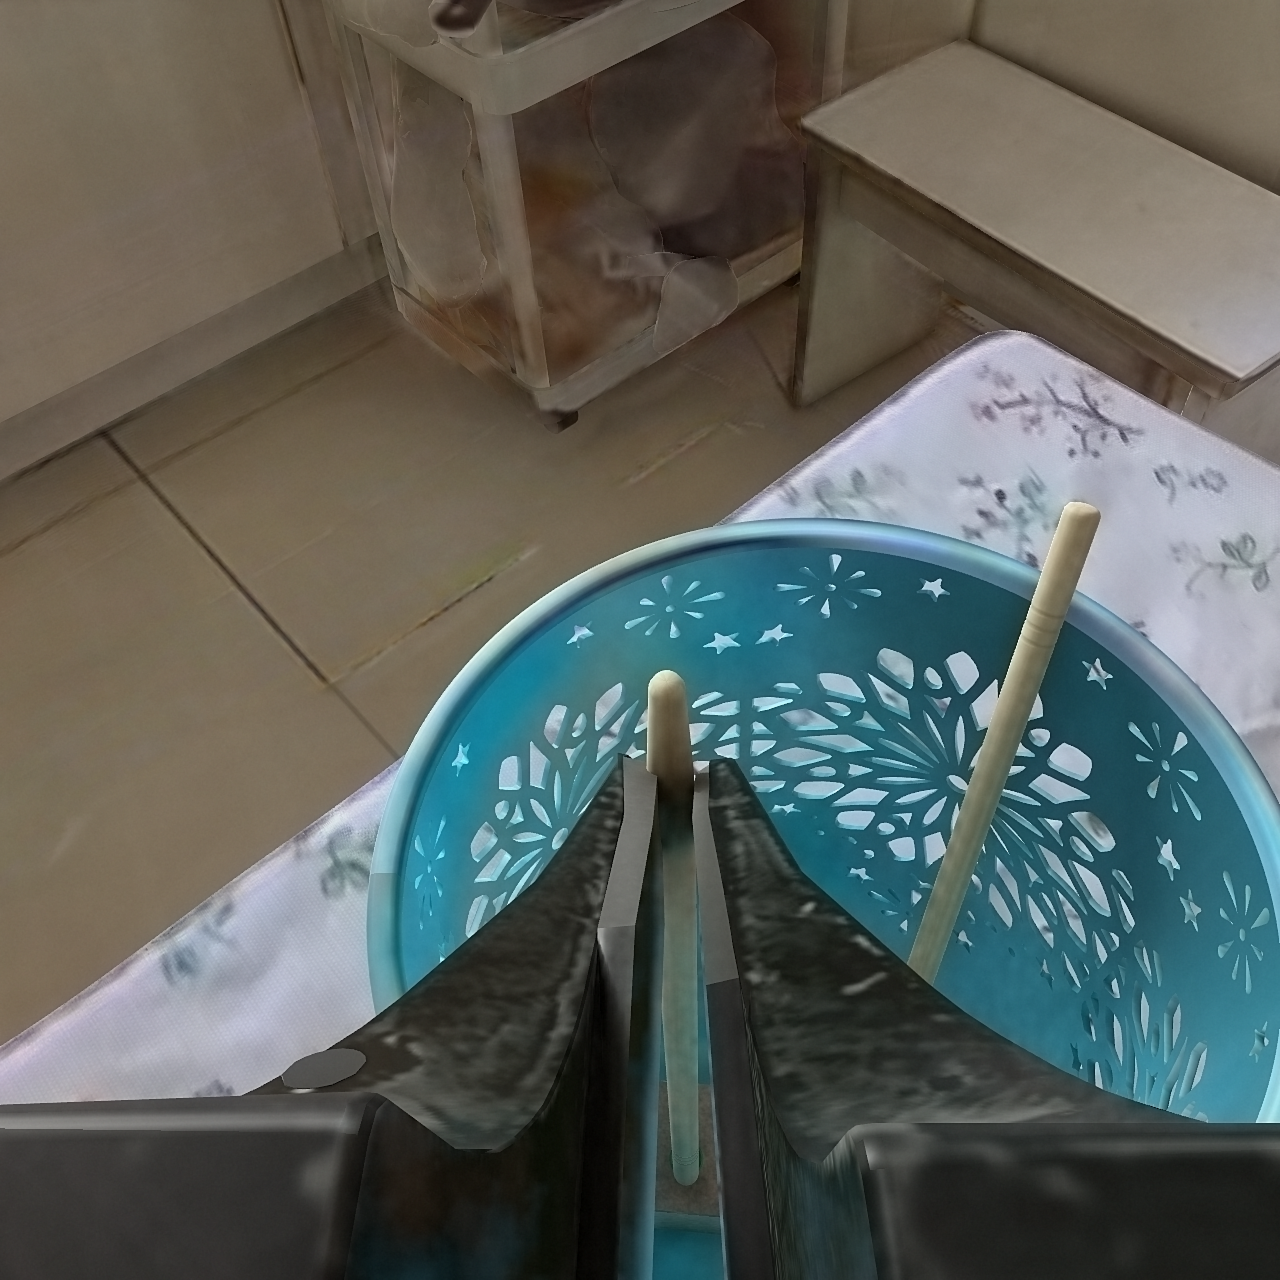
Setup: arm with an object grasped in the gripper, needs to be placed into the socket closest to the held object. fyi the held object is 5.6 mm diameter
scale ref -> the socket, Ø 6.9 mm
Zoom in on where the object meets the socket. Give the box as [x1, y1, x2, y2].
[610, 1130, 730, 1250]
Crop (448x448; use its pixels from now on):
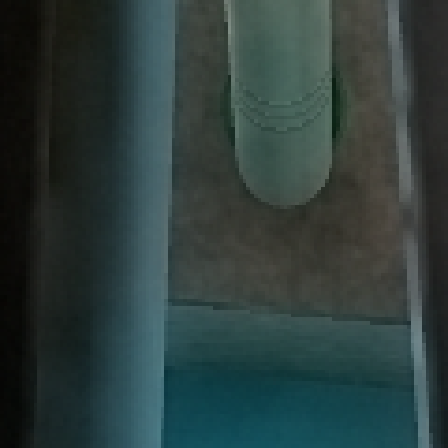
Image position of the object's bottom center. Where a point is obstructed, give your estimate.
(284,161)
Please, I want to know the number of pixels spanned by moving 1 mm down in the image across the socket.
17.3
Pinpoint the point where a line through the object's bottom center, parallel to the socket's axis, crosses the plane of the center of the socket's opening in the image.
(285,167)
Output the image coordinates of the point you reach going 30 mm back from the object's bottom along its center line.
(278,20)
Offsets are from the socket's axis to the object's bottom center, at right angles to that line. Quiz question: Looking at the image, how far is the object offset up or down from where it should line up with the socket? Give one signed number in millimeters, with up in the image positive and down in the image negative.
-3.5 mm
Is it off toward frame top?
No
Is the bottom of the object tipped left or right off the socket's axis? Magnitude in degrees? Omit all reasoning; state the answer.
left, 1°
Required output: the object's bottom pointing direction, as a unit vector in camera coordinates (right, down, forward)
[0.04, 0.60, 0.80]
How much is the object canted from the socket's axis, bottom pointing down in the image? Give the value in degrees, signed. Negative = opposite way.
0
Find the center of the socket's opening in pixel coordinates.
(284,107)
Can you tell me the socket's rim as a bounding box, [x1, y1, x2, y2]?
[227, 47, 341, 167]
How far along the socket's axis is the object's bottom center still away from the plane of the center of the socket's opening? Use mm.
Unclear when looking along the axis: probably 0 to 8 mm. A side view would help.
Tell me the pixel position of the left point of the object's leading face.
(237,162)
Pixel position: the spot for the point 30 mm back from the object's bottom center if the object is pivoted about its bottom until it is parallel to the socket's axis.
(270,20)
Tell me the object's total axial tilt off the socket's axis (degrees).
1°
